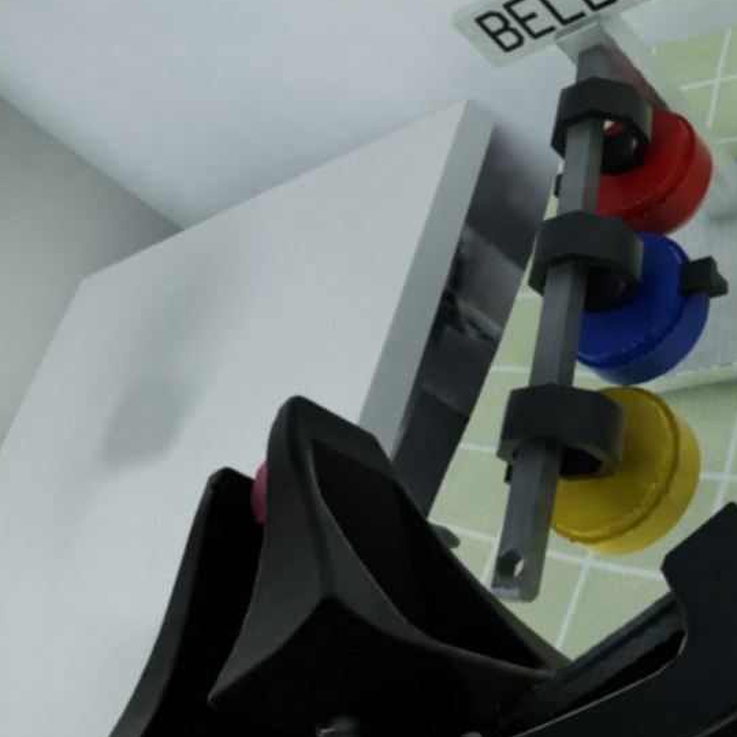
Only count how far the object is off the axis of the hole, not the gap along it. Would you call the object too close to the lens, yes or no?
No
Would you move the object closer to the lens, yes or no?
Yes
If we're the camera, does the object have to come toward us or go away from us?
toward us
